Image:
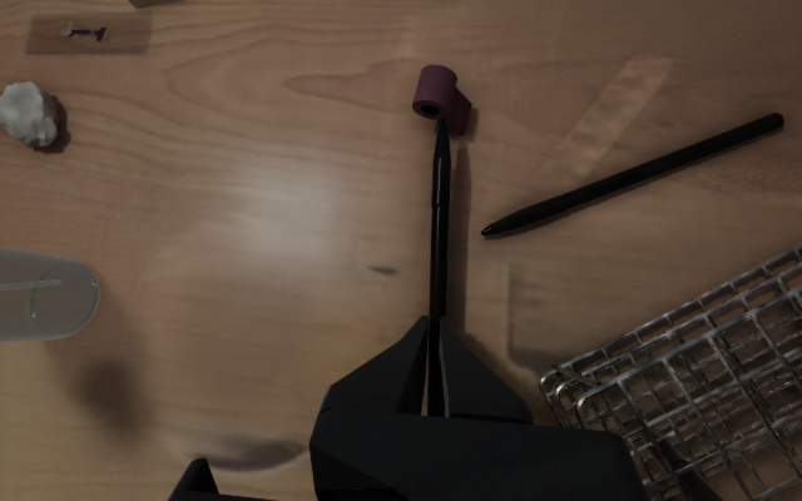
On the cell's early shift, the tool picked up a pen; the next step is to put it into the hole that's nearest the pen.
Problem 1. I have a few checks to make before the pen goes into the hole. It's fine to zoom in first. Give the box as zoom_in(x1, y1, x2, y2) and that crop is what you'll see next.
zoom_in(380, 90, 510, 220)
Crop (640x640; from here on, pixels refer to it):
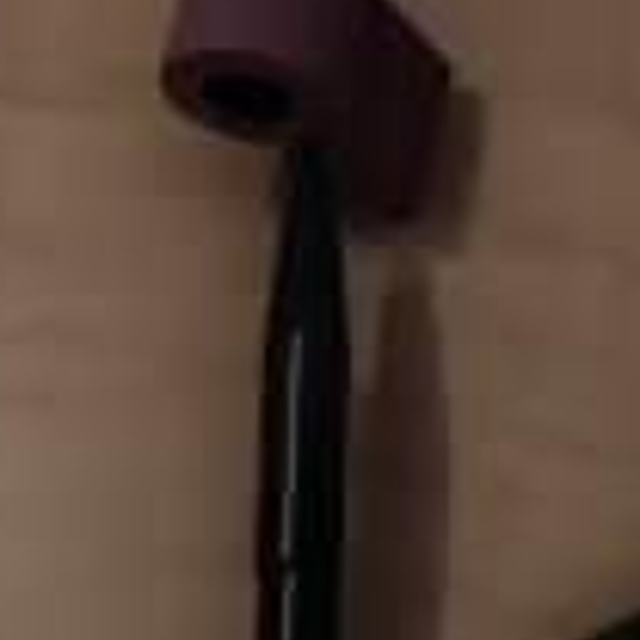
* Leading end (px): (312, 139)
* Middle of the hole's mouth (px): (248, 99)
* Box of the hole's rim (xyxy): [198, 71, 299, 126]
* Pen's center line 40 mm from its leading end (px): (301, 562)
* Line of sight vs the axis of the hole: 63 degrees
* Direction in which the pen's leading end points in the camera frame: [0.03, -0.99, 0.11]
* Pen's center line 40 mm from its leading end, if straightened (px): (209, 546)
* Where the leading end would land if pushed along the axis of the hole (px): (317, 118)

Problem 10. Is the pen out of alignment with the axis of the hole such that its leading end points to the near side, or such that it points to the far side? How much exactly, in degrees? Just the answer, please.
Near side, 1 degree

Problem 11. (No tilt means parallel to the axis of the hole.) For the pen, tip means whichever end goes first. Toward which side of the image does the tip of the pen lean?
Left

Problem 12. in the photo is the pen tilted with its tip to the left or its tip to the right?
left
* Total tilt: 12 degrees
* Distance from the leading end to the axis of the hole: 6.7 mm
